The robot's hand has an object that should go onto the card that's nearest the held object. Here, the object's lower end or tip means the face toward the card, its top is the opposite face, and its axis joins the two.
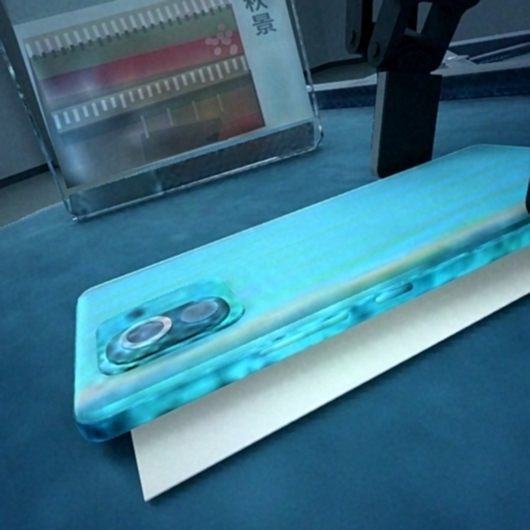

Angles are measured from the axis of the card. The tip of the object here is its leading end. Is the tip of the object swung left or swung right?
It's swung right.

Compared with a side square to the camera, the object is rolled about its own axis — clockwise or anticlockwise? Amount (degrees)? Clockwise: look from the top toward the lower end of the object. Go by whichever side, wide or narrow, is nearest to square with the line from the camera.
Anticlockwise, 24°

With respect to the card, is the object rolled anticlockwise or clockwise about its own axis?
Clockwise

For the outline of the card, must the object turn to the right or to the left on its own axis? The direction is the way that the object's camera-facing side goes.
Right

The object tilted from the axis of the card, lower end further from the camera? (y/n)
No

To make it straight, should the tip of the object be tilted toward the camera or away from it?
The tip should be tilted 3° away from the camera.
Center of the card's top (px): (345, 266)
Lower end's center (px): (345, 254)
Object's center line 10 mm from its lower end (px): (338, 223)
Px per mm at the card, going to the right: 3.4
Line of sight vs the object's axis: 66°
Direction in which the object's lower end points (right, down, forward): [0.27, 0.88, 0.39]
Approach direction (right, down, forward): [0.23, 0.87, 0.44]
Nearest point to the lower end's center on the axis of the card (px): (343, 253)
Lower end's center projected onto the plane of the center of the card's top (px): (347, 266)
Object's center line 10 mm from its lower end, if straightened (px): (339, 223)
